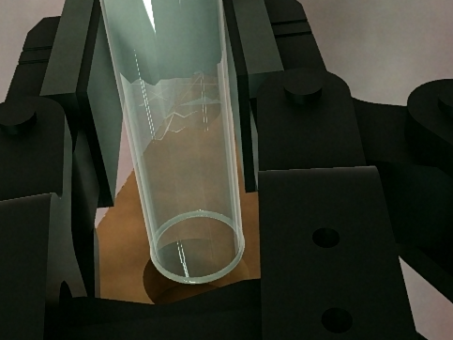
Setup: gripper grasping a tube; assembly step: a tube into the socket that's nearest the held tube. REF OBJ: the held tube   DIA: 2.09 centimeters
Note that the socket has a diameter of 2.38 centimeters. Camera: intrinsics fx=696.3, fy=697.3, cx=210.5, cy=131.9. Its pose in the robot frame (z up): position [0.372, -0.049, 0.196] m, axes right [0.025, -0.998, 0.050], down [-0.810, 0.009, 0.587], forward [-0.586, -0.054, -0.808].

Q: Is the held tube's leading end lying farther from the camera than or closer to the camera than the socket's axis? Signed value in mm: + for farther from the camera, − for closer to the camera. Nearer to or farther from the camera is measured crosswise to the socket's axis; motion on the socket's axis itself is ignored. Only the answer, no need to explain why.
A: 1.9
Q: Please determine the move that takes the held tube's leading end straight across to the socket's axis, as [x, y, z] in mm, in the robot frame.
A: [0.0, 0.3, 1.9]
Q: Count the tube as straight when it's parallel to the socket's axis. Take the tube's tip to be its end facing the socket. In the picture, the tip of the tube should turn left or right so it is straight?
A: left
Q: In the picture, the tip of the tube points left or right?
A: right
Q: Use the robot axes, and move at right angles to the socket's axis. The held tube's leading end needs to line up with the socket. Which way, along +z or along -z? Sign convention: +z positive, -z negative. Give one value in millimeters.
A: 1.9
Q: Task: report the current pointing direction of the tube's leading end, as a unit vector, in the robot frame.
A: [-0.99, -0.11, -0.02]
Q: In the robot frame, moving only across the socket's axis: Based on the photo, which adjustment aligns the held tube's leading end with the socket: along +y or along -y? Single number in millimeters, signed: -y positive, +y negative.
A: -0.3
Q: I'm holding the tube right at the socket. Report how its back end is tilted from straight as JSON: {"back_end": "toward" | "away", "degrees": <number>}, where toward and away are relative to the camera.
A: {"back_end": "toward", "degrees": 2}
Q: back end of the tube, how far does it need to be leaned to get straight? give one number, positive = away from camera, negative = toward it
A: +2°
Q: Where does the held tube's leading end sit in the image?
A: (197, 248)
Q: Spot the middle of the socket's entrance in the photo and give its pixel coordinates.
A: (196, 276)
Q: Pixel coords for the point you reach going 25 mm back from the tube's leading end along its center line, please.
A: (185, 161)
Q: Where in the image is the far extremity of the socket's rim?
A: (197, 238)
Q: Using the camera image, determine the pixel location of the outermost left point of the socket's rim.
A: (142, 275)
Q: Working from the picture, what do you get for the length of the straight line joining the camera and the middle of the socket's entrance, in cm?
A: 15.9 cm
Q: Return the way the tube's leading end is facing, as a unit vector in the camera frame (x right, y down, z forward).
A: [0.09, 0.79, 0.61]
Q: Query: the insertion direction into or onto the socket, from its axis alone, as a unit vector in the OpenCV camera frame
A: [-0.02, 0.81, 0.59]
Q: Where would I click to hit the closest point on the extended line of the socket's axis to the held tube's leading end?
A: (196, 254)
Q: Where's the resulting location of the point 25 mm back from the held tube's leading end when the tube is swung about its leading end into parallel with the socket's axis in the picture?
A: (199, 158)
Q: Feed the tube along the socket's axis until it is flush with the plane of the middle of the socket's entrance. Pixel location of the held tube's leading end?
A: (197, 269)
